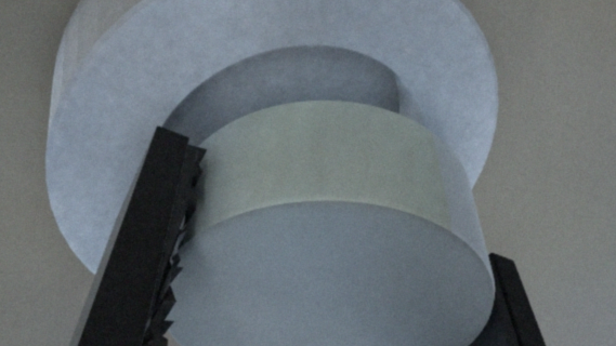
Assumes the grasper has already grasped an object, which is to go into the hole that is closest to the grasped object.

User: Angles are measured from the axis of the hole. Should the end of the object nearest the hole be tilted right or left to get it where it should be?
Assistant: left
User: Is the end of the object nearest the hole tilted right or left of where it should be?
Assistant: right
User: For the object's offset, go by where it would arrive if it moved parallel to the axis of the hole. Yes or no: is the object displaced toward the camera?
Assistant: No
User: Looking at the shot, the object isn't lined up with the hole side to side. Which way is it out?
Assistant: Right
